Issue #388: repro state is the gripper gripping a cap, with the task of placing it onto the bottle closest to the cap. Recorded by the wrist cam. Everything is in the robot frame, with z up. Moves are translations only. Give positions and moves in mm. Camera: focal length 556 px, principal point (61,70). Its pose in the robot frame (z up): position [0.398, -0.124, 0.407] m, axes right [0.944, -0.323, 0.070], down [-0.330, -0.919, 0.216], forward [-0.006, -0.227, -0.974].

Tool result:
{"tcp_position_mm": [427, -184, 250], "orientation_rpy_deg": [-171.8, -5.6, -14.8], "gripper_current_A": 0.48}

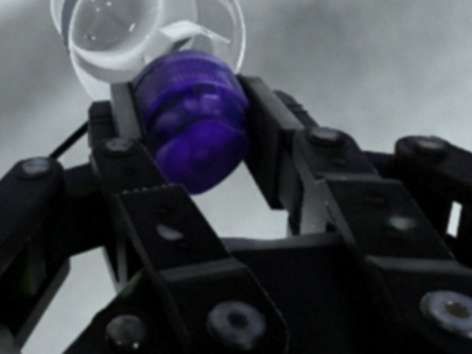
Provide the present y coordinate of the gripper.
-184 mm
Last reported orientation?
[-171.8, -5.6, -14.8]
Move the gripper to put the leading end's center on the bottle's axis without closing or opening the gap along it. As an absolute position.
[437, -182, 250]
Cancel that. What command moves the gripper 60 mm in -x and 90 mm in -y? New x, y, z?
[367, -274, 250]
